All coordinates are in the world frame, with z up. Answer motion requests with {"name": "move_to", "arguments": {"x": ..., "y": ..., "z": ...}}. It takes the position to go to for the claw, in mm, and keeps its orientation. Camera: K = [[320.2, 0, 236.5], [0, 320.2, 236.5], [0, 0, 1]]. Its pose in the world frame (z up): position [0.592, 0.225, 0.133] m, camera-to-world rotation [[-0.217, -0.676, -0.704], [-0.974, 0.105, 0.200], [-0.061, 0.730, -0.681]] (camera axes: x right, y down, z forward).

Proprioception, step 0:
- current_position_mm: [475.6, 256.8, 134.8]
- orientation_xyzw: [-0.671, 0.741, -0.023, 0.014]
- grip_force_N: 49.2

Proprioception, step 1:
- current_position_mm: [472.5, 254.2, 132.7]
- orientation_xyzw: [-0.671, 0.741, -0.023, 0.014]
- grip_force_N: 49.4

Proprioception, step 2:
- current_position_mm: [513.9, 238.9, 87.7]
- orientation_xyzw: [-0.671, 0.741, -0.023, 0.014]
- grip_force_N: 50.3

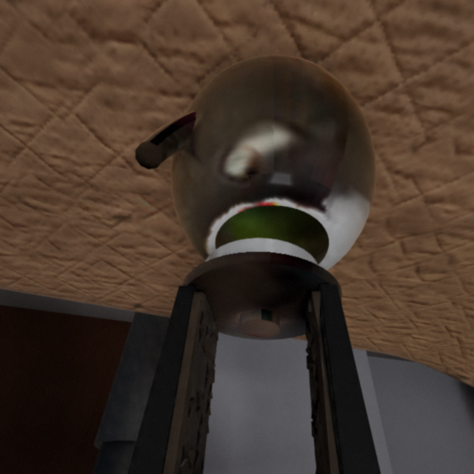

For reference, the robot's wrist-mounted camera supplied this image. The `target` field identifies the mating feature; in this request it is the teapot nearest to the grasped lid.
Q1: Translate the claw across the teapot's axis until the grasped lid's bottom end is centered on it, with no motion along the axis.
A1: {"name": "move_to", "arguments": {"x": 508.3, "y": 236.3, "z": 87.7}}
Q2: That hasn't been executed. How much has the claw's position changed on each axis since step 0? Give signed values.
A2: [38.3, -17.9, -47.1]
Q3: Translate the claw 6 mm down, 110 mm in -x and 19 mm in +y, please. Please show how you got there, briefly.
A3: Now at [513.9, 238.9, 87.7]
Move by [-110.0, 19.0, -6.0]
x: 513.9 - 110.0 = 403.9
y: 238.9 + 19.0 = 257.9
z: 87.7 - 6.0 = 81.7
=> {"name": "move_to", "arguments": {"x": 403.9, "y": 257.9, "z": 81.7}}
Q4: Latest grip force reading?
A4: 50.3 N
